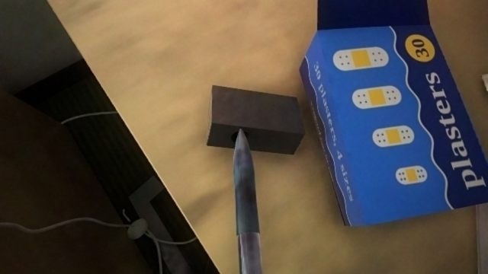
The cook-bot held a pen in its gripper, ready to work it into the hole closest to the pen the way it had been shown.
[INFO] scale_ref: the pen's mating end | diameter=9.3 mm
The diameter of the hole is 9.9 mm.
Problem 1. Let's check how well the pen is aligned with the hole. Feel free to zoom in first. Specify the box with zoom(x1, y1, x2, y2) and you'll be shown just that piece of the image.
zoom(190, 80, 300, 190)
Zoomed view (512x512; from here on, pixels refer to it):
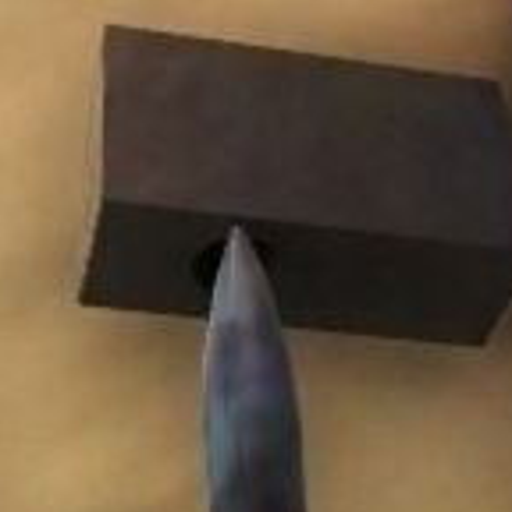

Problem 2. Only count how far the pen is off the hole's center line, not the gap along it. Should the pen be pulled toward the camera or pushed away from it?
pushed

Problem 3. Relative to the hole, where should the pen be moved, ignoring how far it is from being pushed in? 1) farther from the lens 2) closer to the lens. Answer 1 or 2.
1

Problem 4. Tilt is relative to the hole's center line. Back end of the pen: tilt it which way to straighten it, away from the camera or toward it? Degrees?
Toward the camera, 14°

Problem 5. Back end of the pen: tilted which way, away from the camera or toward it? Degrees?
Away from the camera, 14°
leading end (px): [237, 229]
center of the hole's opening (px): [237, 268]
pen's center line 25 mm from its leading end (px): [253, 451]
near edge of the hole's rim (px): [235, 237]
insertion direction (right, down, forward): [-0.05, -0.75, 0.66]

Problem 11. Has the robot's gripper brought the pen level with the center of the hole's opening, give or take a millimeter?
yes
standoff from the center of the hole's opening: 0.8 mm
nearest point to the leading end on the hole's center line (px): [237, 273]
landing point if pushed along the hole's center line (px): [237, 224]
